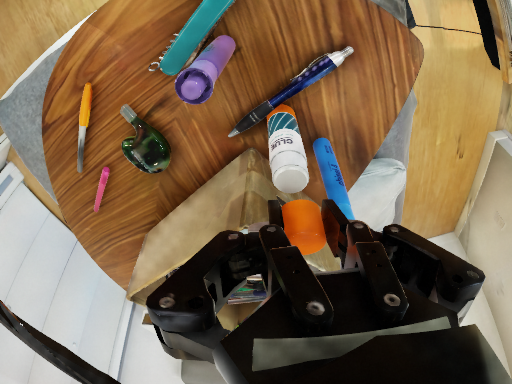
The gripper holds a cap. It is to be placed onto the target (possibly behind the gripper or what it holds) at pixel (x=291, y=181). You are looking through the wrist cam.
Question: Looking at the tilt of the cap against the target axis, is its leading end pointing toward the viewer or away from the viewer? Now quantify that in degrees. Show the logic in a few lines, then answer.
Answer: Leading end at (299, 212)
20 mm back along its center line: (302, 238)
If it were straight, that would be at (302, 236)
The difference has a component of 2.3 px away from the viewer
At about 0.99 px/mm, that's 2.3 / 0.99 = 2.3 mm
Its rear end leans asin(2.3 / 20) = 7° that way, so its leading end points toward the viewer
Answer: 7° toward
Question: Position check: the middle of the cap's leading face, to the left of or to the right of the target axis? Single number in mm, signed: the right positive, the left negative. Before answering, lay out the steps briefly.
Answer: Leading end at (299, 212), target at (291, 181)
Gap along the axis ≈ 14.5 mm
Pushed straight on, it lands at (296, 197)
Its miss has a component of 3.4 px to the right
Scale that way ≈ 1.47 px/mm
Offset = 3.4 / 1.47 = 2.3 mm
Answer: 2.3
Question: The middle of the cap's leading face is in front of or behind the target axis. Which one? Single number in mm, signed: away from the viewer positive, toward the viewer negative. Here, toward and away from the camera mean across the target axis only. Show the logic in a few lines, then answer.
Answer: Leading end at (299, 212), target at (291, 181)
Gap along the axis ≈ 14.5 mm
Pushed straight on, it lands at (296, 197)
Its miss has a component of 16.1 px away from the viewer
Scale that way ≈ 1.1 px/mm
Offset = 16.1 / 1.1 = 14.6 mm
Answer: 14.6
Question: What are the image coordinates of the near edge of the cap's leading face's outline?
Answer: (297, 199)
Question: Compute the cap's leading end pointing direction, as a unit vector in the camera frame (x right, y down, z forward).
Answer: [-0.01, -0.75, 0.66]
